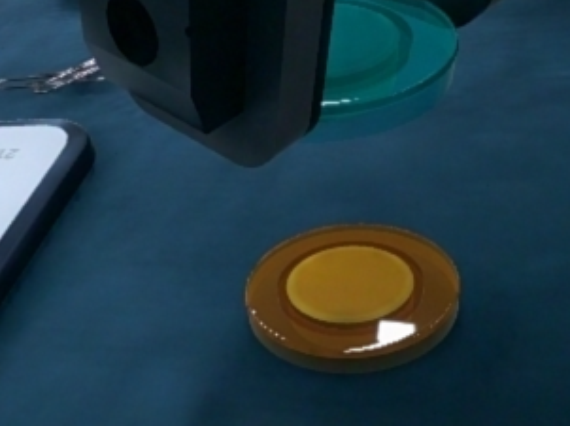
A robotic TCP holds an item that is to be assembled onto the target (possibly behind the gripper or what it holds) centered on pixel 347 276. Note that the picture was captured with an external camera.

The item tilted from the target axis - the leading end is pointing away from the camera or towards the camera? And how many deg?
away, 4 deg
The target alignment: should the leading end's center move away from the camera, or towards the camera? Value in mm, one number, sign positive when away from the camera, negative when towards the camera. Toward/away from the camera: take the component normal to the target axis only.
+3.6
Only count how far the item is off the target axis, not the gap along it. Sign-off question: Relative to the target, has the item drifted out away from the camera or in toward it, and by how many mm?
In toward the camera, 3.6 mm
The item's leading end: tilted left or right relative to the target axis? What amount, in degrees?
left, 5 deg
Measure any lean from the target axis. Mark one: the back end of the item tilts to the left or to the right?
right
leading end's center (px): (315,82)
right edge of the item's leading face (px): (450,75)
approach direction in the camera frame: [0.20, 0.74, 0.64]
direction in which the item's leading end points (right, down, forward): [0.12, 0.69, 0.71]
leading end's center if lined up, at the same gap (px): (337,66)
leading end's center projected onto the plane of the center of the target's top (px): (329,293)
